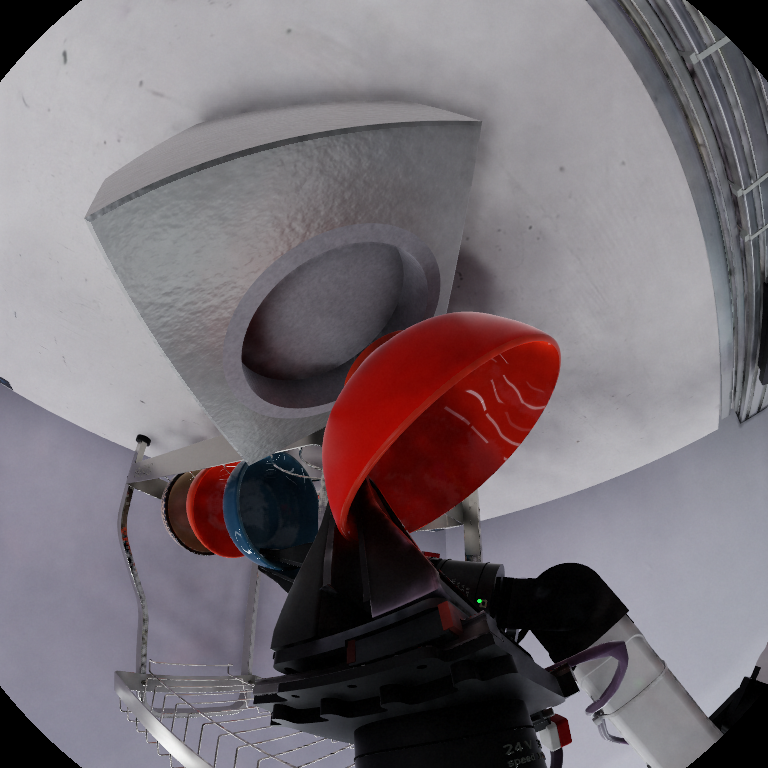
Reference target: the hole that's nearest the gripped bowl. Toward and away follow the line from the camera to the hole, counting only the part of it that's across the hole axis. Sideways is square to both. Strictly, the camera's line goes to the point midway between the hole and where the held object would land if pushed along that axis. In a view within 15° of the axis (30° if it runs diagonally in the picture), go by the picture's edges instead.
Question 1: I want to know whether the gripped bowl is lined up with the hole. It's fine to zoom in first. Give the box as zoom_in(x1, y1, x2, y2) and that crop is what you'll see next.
zoom_in(200, 100, 590, 490)
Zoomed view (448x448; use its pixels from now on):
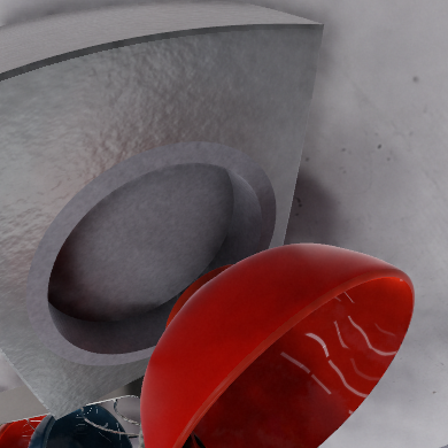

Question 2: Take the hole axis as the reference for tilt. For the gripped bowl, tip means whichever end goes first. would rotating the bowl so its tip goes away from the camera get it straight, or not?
no

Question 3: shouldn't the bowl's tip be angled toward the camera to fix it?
yes

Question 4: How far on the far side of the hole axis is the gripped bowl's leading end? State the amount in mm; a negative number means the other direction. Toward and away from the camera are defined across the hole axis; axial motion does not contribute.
33.2

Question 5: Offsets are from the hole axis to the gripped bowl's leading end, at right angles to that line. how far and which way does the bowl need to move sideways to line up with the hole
6.0 mm left

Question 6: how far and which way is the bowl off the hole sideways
6.0 mm right

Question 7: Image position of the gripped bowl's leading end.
(216, 313)

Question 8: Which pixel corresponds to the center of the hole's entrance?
(165, 272)

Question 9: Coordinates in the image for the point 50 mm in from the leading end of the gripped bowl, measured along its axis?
(293, 396)

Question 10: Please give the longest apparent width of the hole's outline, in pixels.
240 px

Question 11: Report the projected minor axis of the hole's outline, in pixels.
155 px

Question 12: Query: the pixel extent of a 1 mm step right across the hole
2.8

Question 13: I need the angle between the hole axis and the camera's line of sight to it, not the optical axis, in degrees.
51°

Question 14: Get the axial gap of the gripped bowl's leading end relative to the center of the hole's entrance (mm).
7.7 mm

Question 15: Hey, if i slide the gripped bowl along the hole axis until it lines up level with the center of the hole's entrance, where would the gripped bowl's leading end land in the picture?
(206, 301)
